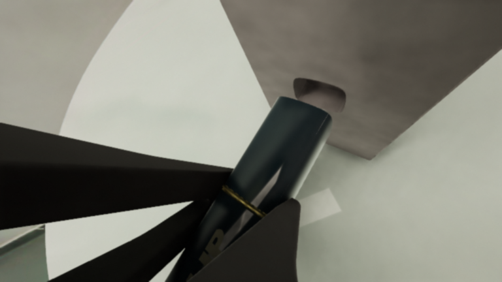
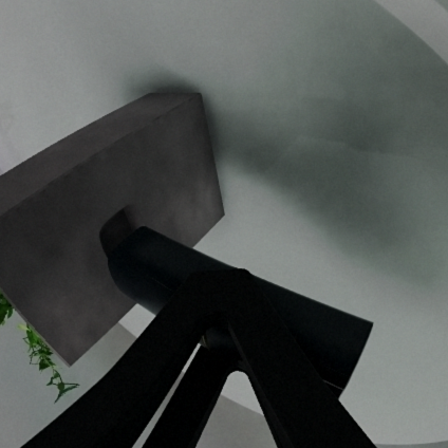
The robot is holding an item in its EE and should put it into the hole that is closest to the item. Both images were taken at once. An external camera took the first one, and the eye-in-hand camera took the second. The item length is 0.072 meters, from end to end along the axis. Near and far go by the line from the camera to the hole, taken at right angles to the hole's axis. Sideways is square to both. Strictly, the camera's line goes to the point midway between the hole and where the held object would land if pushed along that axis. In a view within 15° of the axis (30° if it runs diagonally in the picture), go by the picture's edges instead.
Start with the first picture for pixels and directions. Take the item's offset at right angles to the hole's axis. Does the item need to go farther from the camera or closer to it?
Farther from the camera, by 7.3 mm.
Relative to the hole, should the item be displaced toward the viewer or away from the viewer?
Away from the viewer
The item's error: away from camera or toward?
Toward the camera.
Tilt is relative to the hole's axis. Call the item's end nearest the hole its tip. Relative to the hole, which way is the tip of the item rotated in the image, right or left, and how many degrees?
Right, 2 degrees
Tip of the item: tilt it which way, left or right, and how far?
2° to the left
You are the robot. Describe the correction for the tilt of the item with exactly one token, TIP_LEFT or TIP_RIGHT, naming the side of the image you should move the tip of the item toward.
TIP_LEFT
